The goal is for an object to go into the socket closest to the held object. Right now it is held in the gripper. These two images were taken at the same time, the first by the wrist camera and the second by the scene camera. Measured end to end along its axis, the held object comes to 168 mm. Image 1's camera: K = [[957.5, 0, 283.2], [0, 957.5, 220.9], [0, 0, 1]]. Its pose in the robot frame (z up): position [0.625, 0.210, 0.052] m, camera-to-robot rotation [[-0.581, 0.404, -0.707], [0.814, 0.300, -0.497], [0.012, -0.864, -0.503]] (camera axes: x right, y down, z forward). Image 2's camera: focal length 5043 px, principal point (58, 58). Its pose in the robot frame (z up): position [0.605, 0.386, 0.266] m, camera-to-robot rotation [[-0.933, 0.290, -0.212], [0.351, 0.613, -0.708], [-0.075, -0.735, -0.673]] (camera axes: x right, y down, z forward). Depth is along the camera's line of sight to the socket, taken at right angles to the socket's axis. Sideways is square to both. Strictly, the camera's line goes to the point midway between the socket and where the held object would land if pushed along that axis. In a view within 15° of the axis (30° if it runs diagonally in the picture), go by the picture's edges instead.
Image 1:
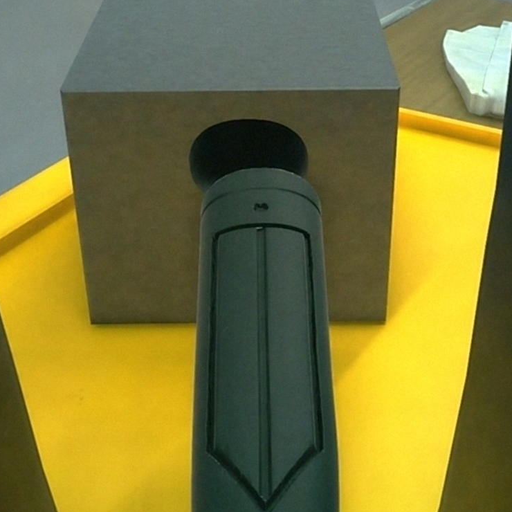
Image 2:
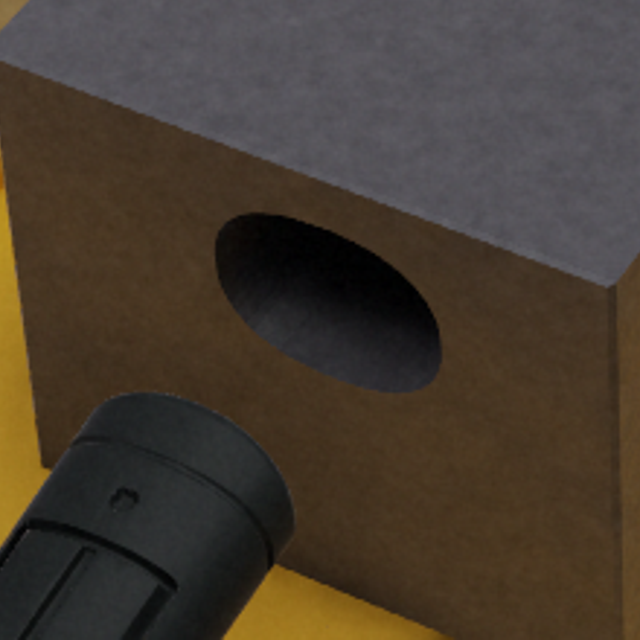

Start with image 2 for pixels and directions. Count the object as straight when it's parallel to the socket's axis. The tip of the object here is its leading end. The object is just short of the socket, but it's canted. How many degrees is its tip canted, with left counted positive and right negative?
+4°
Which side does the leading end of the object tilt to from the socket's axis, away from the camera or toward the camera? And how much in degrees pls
6° toward
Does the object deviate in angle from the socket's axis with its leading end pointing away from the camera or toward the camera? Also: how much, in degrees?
6° toward
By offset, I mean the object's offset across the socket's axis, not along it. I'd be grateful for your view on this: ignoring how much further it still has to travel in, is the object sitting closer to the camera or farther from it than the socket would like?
closer
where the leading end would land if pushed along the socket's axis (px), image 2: (350, 279)
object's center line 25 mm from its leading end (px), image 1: (261, 310)
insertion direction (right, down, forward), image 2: [0.54, -0.60, 0.59]
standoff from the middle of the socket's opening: 21 mm
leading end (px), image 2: (209, 451)
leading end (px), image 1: (261, 201)
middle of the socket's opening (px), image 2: (327, 303)
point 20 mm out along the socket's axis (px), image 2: (196, 462)
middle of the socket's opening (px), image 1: (248, 163)
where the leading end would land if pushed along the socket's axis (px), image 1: (262, 142)
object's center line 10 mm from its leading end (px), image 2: (143, 545)
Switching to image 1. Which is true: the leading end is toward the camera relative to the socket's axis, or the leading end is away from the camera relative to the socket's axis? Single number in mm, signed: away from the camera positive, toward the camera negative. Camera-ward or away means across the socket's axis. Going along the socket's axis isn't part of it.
-4
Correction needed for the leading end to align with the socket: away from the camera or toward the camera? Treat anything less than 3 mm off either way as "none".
away
